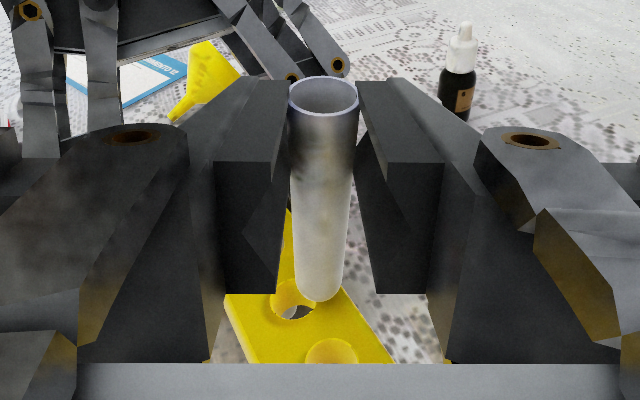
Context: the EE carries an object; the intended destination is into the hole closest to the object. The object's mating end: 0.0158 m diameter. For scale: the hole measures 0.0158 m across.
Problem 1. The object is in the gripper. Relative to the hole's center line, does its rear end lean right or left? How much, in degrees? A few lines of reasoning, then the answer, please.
Leading end at [318, 287]
50 mm back along its center line: [321, 180]
If it were straight, that would be at [303, 181]
The difference has a component of 17.4 px right
At about 3.77 px/mm, that's 17.4 / 3.77 = 4.6 mm
Its rear end leans asin(4.6 / 50) = 5° that way, so its leading end points left
Final answer: Right, 5 degrees
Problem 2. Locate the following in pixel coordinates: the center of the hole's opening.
[293, 298]
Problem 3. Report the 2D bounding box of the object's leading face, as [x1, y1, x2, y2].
[299, 271, 337, 304]
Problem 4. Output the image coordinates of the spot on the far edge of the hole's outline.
[290, 279]
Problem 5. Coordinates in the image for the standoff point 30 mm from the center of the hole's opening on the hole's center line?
[282, 244]
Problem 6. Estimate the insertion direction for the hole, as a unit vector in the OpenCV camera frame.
[0.07, 0.70, 0.71]
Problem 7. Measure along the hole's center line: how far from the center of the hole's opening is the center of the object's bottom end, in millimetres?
4.2 mm
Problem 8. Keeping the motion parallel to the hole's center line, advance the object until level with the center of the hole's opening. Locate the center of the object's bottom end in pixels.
[319, 294]
